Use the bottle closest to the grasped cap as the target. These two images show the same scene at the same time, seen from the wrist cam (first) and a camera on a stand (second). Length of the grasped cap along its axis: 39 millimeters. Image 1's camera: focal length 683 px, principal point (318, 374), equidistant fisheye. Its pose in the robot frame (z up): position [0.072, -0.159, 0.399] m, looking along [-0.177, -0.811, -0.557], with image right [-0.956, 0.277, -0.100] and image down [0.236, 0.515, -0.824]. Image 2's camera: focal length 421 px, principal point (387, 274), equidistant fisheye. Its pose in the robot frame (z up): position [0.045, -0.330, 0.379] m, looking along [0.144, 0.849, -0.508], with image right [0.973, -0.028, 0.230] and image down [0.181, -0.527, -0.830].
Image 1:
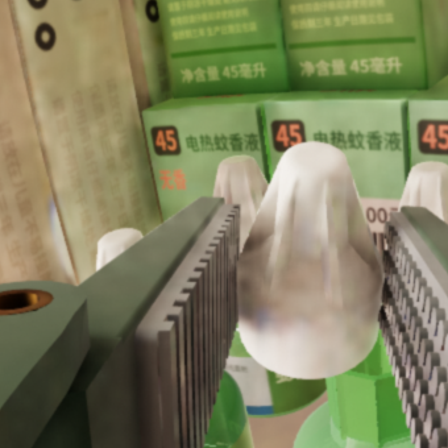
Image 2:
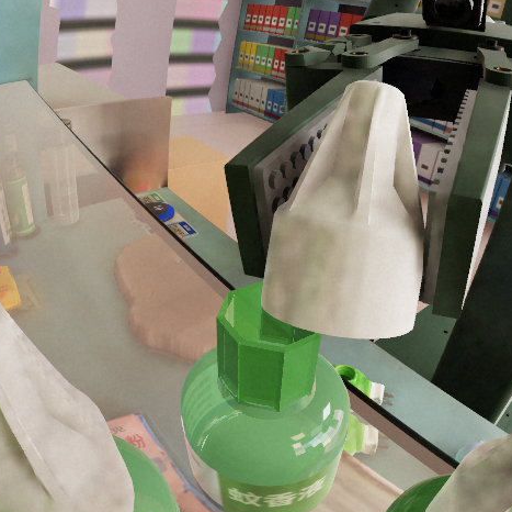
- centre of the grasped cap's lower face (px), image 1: (308, 323)
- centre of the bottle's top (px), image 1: (377, 348)
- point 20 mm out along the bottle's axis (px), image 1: (370, 256)
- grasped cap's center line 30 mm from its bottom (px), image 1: (312, 202)
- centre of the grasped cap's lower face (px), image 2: (337, 311)
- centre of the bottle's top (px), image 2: (271, 313)
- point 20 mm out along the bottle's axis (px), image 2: (282, 219)
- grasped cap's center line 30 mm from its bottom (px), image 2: (366, 139)
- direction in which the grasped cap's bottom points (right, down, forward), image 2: [-0.18, 0.97, 0.18]
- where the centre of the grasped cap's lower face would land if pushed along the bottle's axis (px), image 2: (331, 339)
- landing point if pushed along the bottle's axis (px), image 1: (312, 352)
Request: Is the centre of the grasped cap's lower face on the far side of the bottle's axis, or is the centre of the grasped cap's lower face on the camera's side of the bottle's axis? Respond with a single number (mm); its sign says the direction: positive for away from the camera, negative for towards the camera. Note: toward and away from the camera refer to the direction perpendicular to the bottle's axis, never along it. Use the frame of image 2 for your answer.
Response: -4.9
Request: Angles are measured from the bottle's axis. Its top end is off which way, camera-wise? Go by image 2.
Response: Away from the camera.
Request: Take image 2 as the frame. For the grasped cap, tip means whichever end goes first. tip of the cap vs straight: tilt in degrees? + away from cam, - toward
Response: -20.8°
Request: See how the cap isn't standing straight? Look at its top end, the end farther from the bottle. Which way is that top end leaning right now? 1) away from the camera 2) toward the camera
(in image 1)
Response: 2
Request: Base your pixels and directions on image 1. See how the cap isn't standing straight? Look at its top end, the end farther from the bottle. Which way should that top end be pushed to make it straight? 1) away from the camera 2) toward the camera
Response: 1
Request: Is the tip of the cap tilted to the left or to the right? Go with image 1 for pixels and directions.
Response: The tip is tilted to the left.
